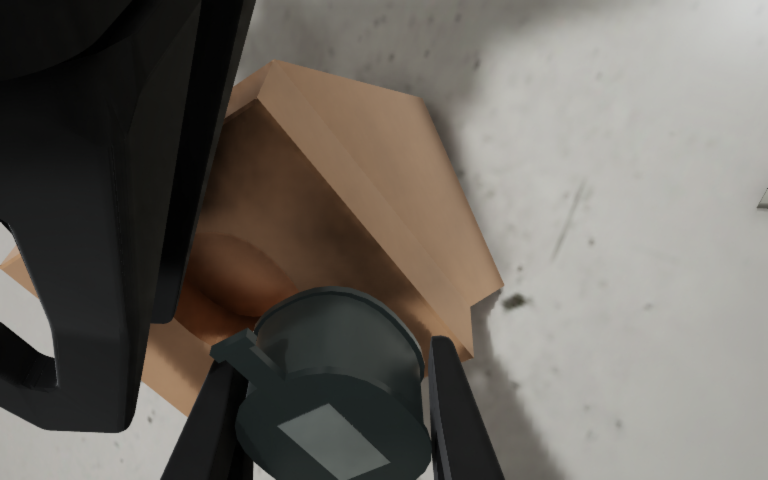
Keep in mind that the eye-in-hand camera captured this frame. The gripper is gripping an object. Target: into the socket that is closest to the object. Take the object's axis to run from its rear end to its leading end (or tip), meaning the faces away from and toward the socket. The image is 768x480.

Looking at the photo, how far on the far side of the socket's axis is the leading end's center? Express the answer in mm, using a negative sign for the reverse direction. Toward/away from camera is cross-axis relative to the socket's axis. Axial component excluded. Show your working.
Leading end at [340, 353], socket at [228, 297]
Gap along the axis ≈ 17.8 mm
Pushed straight in, it lands at [348, 290]
Its miss has a component of 33.0 px closer to the camera
Scale that way ≈ 3.51 px/mm
Offset = 33.0 / 3.51 = 9.4 mm
Final answer: -9.4
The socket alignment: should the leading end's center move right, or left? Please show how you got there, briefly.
Leading end at [340, 353], socket at [228, 297]
Gap along the axis ≈ 17.8 mm
Pushed straight in, it lands at [348, 290]
Its miss has a component of 114.8 px right
Scale that way ≈ 4.8 px/mm
Offset = 114.8 / 4.8 = 23.9 mm
Final answer: Left
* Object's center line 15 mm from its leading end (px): [336, 418]
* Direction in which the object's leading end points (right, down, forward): [-0.02, -0.60, 0.80]
